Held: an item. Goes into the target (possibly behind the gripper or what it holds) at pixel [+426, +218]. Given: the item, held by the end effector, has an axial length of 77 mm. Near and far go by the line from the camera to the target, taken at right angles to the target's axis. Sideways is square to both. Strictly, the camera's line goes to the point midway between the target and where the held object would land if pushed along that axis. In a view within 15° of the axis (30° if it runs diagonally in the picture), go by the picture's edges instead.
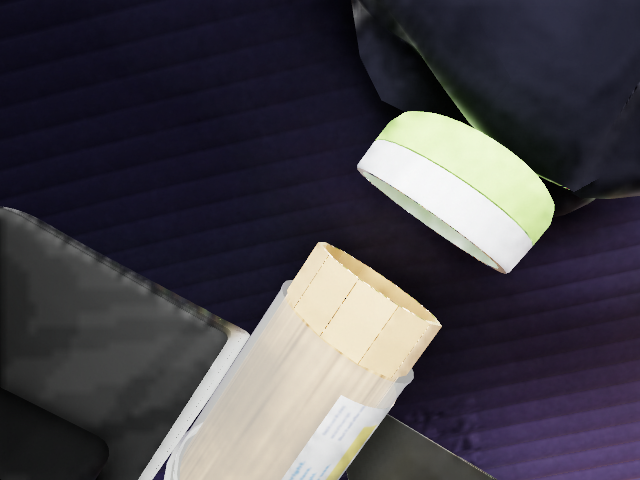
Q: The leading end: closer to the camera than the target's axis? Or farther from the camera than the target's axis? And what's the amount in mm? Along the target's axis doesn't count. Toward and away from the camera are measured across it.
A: Unclear from this view: somewhere between 8.0 mm closer and 7.0 mm farther. I'd look again from closer, or from another side.
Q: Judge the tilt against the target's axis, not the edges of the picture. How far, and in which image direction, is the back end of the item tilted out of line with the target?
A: 4° to the right
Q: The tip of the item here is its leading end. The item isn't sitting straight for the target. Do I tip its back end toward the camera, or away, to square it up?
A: Away
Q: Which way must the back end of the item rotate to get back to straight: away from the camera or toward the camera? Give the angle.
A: Away from the camera, 3°
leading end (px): [377, 280]
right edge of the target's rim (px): [495, 268]
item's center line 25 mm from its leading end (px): [328, 352]
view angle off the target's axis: 86°
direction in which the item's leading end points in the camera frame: [0.54, -0.83, -0.11]
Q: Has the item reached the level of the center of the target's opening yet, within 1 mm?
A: no
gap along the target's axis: 20.9 mm
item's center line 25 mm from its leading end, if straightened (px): [324, 346]
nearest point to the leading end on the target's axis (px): [376, 280]
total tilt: 5°
